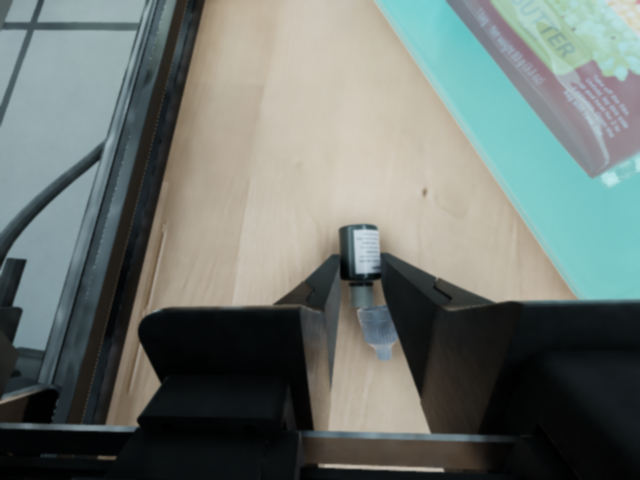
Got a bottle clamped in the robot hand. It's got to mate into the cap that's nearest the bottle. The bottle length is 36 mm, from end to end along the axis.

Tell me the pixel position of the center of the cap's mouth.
(375,308)
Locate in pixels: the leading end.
(361,305)
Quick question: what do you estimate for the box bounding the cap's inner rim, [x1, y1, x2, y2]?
[359, 305, 392, 311]
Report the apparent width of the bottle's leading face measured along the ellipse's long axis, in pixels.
24
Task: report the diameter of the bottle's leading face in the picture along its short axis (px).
4
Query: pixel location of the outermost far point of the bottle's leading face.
(361,303)
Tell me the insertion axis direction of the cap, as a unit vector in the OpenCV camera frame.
[0.14, 0.97, -0.18]
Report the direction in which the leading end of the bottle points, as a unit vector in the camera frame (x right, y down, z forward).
[0.03, 0.99, -0.13]
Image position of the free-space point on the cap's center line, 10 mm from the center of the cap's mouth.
(371,286)
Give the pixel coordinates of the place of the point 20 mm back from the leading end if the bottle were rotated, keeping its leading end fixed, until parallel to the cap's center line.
(354,261)
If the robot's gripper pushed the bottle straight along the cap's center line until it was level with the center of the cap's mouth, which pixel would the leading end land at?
(362,310)
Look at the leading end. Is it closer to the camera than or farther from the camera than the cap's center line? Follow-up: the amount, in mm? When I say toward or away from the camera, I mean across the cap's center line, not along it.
Can't tell exactly from this view: probably between 7.0 mm closer and 6.0 mm farther. I'd look again from closer, or from another side.
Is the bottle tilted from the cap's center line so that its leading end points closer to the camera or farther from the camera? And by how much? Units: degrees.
2° farther
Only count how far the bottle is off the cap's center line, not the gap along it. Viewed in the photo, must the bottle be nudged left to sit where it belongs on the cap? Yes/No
No
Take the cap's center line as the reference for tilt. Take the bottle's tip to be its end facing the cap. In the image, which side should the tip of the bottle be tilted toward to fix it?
Right
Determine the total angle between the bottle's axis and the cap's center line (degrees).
7
